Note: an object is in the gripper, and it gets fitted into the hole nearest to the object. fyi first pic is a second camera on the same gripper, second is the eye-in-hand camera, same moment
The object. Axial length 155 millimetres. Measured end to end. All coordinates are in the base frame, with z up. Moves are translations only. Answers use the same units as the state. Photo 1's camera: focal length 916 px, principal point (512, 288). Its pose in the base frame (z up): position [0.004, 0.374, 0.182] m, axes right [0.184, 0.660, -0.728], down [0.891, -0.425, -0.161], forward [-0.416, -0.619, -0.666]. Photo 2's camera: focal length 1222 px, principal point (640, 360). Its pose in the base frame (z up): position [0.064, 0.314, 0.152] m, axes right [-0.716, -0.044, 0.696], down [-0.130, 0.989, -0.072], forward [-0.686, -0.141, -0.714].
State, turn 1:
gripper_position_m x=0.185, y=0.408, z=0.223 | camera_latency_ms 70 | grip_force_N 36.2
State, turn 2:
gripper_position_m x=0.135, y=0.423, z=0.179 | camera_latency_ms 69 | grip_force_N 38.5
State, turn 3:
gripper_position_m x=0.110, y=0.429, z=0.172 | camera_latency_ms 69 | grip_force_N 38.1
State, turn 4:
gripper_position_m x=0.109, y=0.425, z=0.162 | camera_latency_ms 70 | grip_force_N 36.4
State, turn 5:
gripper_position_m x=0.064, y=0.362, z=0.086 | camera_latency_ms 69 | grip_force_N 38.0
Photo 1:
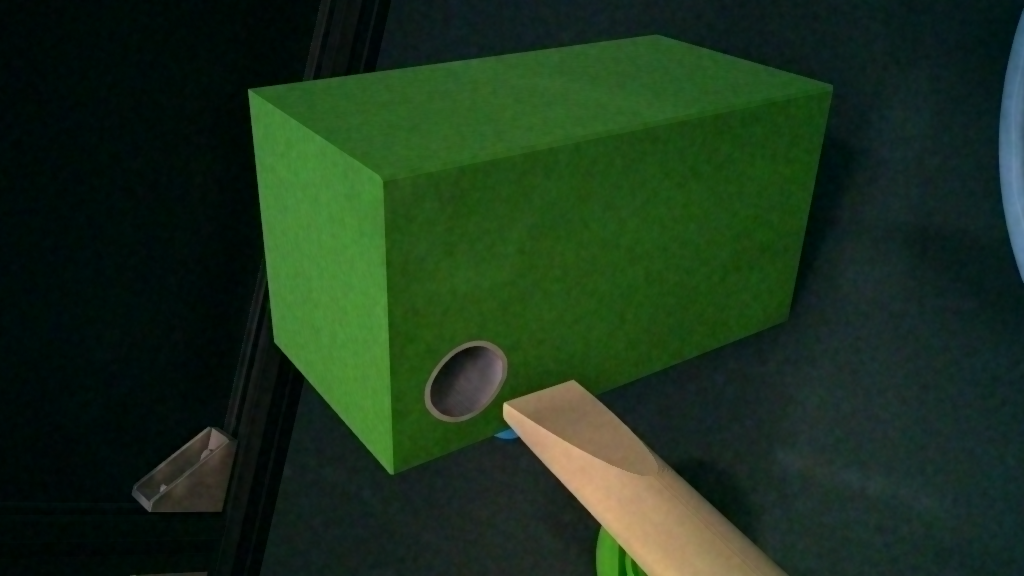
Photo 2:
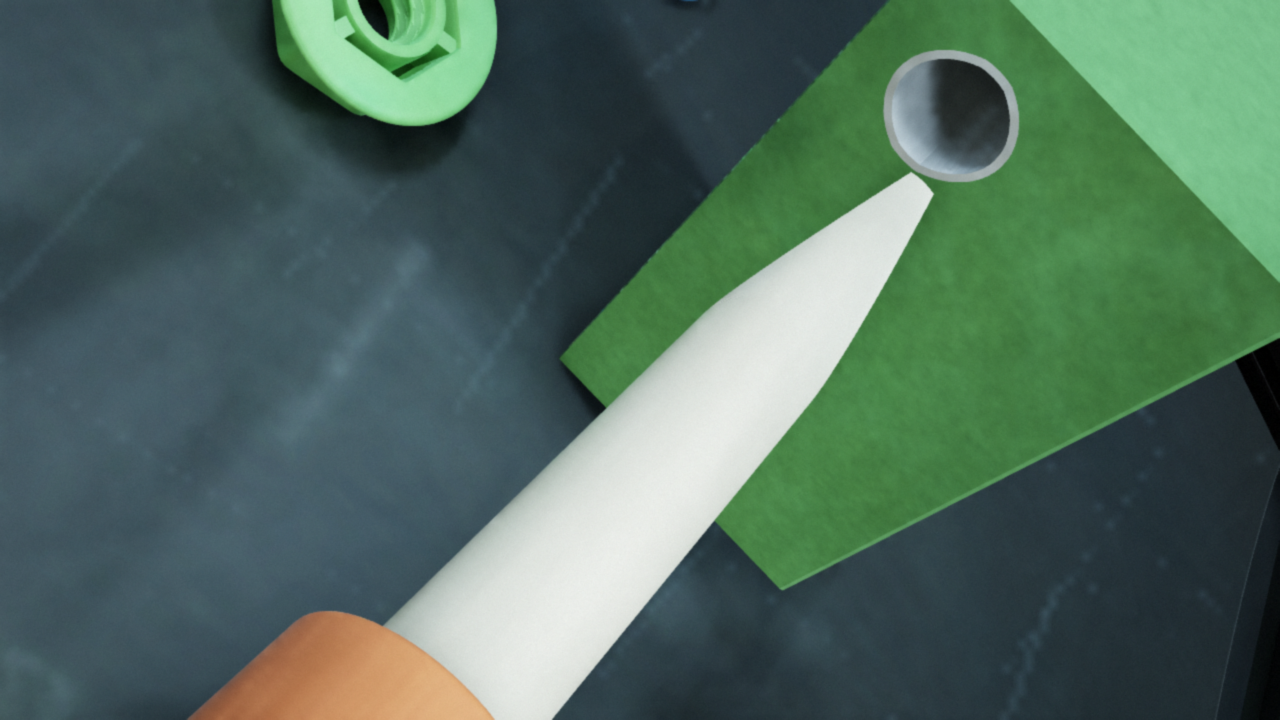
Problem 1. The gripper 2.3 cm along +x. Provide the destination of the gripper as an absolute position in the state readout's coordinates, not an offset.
x=0.087, y=0.362, z=0.086

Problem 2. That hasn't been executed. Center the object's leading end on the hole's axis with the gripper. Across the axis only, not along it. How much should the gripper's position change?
x=0.003, y=-0.003, z=0.003
